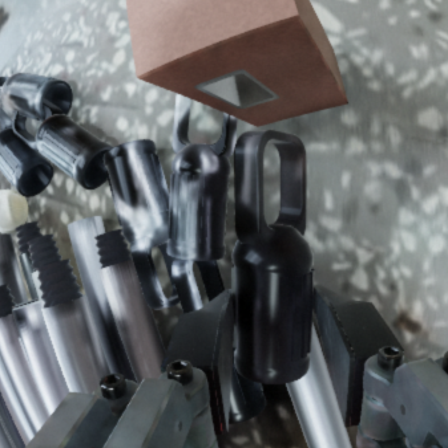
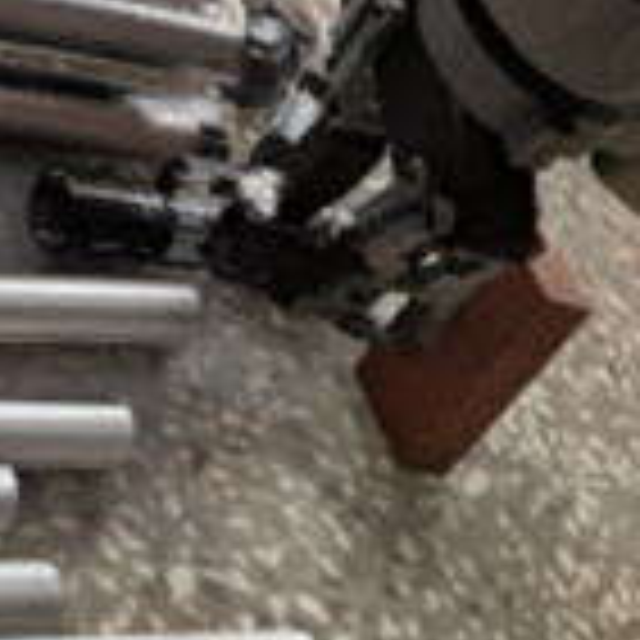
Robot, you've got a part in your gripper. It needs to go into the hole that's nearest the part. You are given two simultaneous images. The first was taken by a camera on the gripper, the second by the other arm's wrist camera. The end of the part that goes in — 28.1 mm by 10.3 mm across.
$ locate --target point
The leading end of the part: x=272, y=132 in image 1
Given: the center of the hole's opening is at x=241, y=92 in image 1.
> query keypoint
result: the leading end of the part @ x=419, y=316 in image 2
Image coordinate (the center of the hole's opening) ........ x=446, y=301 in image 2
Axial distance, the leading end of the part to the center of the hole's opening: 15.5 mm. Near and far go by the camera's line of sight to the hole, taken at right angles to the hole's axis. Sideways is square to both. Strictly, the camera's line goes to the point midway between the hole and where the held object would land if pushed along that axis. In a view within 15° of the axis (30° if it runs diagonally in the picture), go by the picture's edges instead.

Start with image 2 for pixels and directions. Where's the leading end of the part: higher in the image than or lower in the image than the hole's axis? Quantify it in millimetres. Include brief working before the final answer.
Leading end at x=419, y=316, hole at x=446, y=301
Gap along the axis ≈ 15.5 mm
Pushed straight in, it lands at x=448, y=323
Its miss has a component of 20.9 px down in the image
Scale that way ≈ 2.99 px/mm
Offset = 20.9 / 2.99 = 7.0 mm
=> lower, 7.0 mm

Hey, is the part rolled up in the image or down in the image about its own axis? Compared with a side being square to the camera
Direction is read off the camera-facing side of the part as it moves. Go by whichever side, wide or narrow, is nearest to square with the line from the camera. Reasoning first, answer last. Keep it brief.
Across its leading end, its midline runs from x=406, y=343 to x=432, y=289
Square to the camera, that would run from x=410, y=347 to x=428, y=286
So it's rolled about 17° down in the image
=> down

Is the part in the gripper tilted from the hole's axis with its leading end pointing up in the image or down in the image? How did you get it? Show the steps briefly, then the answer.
Leading end at x=419, y=316
50 mm back along its center line: x=306, y=267
If it were straight, that would be at x=319, y=293
The difference has a component of 22.4 px up in the image
At about 3.13 px/mm, that's 22.4 / 3.13 = 7.2 mm
Its back end leans asin(7.2 / 50) = 8° that way, so its leading end points down in the image
=> down

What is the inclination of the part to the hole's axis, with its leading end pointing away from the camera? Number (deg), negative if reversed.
-11

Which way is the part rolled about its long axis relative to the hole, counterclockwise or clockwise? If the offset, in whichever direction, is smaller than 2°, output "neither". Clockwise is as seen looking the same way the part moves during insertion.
counterclockwise

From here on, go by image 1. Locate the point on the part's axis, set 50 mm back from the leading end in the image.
x=269, y=281

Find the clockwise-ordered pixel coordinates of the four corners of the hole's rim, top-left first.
x=200, y=87, x=242, y=72, x=274, y=96, x=240, y=107

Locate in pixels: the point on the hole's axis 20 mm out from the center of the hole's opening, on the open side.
x=253, y=149

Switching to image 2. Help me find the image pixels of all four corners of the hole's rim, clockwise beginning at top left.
x=462, y=255, x=479, y=287, x=430, y=347, x=414, y=316

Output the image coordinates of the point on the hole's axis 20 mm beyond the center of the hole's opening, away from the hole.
x=409, y=292

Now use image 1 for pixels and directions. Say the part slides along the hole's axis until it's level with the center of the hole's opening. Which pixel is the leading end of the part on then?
x=262, y=89
